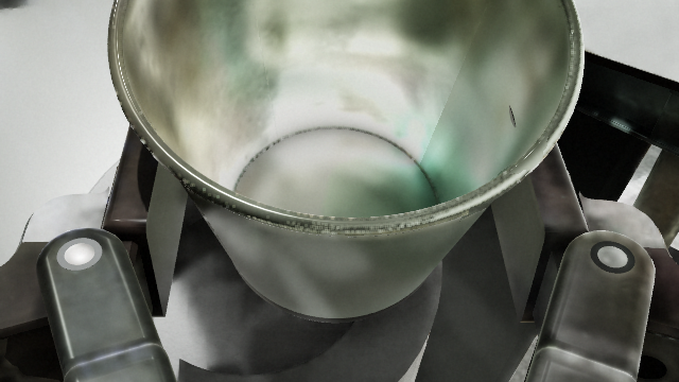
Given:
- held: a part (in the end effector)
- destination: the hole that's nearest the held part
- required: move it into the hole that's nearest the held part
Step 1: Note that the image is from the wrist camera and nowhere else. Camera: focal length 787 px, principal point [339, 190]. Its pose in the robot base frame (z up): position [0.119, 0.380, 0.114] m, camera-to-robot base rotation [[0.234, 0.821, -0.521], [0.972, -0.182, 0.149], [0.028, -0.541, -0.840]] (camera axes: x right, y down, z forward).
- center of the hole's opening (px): [252, 255]
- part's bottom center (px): [334, 222]
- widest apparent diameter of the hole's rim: 249 px
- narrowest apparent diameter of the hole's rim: 218 px
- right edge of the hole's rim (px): [375, 249]
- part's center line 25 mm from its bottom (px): [338, 160]
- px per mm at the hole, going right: 4.6
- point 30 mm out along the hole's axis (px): [241, 180]
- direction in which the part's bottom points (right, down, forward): [-0.03, 0.50, 0.86]
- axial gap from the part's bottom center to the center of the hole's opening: 7 mm

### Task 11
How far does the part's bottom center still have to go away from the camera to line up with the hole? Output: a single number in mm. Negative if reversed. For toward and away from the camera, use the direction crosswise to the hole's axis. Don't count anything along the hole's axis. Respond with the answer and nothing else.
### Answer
-3

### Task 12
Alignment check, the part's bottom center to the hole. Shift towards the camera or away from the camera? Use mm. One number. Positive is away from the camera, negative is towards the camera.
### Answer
-3

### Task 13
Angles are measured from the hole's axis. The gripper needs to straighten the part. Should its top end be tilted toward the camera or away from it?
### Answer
away

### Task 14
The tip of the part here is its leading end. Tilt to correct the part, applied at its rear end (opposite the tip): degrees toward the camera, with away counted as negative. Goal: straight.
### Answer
-2°

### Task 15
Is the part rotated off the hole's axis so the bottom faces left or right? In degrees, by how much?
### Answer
0°

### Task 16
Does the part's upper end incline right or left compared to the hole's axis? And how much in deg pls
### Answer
0°

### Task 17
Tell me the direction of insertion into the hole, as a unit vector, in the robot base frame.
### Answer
[0.00, 0.00, -1.00]

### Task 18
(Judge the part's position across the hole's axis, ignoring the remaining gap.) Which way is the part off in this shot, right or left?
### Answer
It's off to the right.

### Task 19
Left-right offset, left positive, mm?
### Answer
-18 mm

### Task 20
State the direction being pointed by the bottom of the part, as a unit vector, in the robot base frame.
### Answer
[-0.04, 0.00, -1.00]
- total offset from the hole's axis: 19 mm
